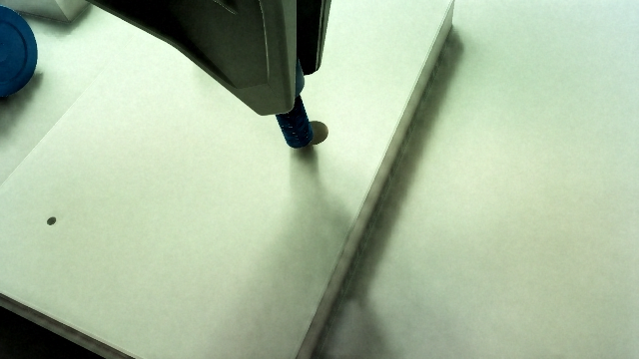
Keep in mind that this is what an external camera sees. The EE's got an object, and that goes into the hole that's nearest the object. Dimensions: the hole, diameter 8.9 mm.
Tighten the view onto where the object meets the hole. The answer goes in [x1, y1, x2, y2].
[240, 90, 340, 190]
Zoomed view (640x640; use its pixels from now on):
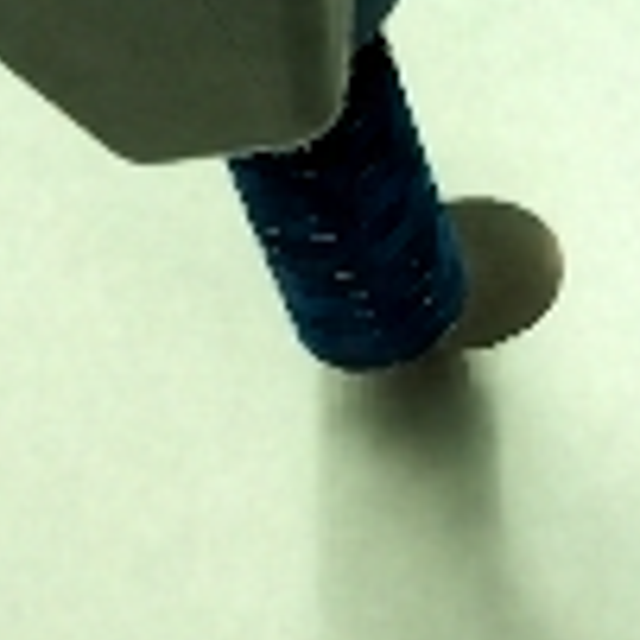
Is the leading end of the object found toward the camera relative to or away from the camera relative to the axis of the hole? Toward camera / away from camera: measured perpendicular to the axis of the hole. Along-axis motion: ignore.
Toward
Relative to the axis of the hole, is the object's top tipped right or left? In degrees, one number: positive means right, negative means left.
-4
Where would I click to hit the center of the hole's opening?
[466, 272]
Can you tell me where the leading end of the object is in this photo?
[382, 305]
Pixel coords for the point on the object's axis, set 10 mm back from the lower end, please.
[329, 155]
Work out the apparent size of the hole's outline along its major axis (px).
191
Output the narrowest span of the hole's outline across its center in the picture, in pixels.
147
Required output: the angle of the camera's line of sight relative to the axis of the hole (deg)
40
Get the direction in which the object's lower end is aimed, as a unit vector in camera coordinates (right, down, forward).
[0.20, 0.58, 0.79]
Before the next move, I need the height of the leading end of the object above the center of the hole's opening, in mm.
3.1
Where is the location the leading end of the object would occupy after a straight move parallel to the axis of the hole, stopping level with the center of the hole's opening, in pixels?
[392, 348]
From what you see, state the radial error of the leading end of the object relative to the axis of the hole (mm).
5.4
